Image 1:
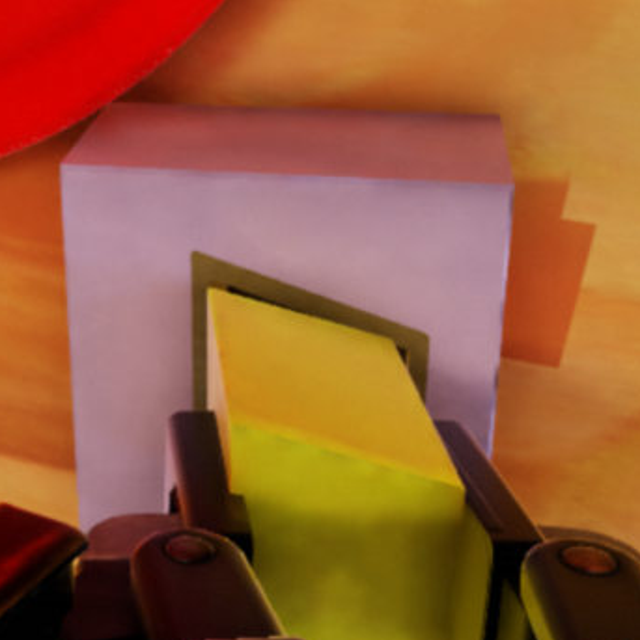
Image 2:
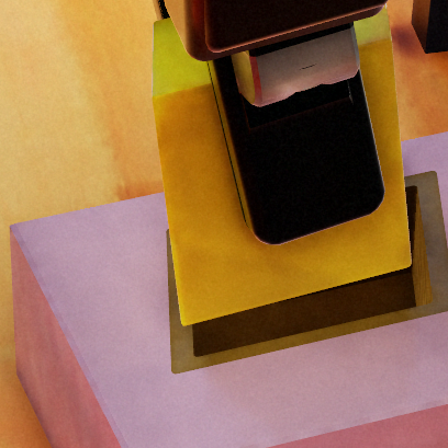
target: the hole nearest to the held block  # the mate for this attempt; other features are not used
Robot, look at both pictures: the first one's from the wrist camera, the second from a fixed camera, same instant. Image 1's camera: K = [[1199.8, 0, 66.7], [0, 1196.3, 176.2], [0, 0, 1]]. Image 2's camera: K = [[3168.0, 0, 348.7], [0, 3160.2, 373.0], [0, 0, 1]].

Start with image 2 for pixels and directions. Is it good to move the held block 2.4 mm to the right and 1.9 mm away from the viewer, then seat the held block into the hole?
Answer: Not yet. Swing the held block's back end 7° to the right and 11° toward the viewer, pivoting on its leading end. Then make that move, and push it straight in.
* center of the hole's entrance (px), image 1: [305, 431]
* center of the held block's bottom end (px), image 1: [297, 428]
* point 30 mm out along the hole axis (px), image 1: [286, 553]
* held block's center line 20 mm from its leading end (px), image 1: [318, 504]
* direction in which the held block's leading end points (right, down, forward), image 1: [0.04, -0.31, 0.95]
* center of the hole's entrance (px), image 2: [309, 268]
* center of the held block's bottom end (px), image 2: [295, 255]
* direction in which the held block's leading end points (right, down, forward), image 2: [0.09, 0.86, 0.50]
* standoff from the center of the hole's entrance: 4.0 mm
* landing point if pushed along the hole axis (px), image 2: [294, 275]
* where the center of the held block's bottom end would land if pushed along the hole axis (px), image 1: [300, 414]
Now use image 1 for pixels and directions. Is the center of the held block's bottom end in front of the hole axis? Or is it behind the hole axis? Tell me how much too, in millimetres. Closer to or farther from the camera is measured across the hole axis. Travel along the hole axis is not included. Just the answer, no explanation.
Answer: in front, 2.8 mm
